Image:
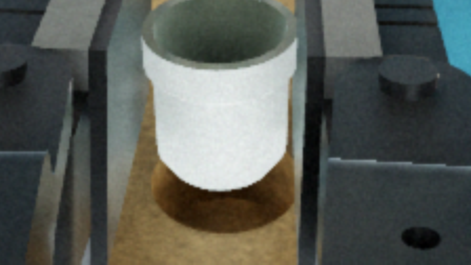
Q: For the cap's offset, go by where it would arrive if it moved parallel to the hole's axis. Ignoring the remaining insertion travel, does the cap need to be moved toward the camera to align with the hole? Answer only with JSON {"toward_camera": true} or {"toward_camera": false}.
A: {"toward_camera": true}
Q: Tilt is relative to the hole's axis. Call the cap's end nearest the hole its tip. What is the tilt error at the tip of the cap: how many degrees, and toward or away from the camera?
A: 4° toward the camera
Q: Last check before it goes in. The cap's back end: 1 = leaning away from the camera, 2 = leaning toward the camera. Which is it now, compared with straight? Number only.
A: 1
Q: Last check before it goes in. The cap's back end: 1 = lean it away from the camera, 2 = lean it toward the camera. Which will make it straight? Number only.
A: 2
